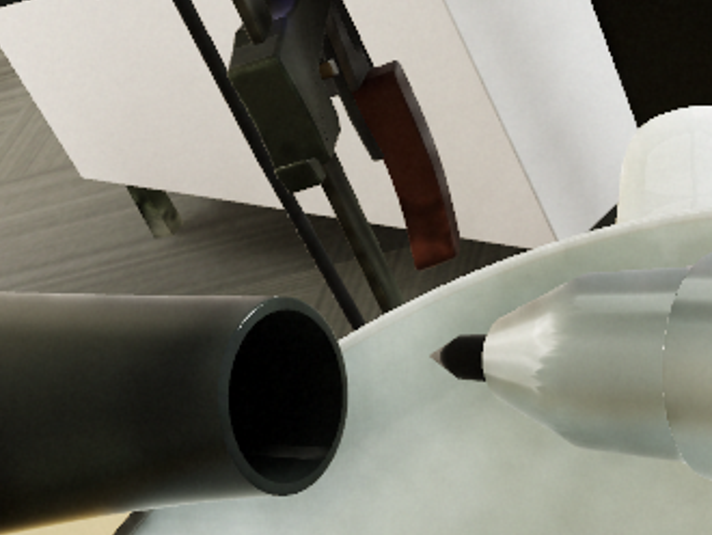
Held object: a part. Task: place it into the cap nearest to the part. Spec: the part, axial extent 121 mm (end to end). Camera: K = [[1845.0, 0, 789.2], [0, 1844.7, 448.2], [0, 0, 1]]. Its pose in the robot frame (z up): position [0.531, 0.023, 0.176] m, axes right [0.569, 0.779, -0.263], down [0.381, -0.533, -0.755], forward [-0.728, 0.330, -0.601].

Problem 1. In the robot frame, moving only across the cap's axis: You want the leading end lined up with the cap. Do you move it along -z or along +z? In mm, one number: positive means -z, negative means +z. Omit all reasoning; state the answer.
8
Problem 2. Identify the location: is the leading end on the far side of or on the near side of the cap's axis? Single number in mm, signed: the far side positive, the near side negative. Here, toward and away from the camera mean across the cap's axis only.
-9
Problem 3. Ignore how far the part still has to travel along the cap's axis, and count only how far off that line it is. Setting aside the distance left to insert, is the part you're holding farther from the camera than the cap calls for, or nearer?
Nearer
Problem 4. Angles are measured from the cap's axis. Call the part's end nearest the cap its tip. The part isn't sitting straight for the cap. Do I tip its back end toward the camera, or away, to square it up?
Away
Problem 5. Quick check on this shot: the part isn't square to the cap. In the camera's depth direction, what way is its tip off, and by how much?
Away from the camera, 3°
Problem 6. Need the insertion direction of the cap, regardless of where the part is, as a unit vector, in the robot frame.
[-0.83, -0.55, 0.01]
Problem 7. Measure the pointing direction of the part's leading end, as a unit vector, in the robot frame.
[-0.86, -0.51, -0.01]
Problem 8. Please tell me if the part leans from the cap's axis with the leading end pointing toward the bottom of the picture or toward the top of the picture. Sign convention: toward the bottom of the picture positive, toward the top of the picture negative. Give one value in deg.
-1
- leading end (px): (428, 356)
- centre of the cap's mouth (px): (287, 396)
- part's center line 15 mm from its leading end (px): (605, 362)
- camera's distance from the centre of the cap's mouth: 15.3 cm
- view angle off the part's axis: 51°
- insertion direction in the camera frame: [-0.91, -0.03, 0.42]
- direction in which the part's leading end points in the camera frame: [-0.89, -0.05, 0.46]
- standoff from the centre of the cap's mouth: 20 mm
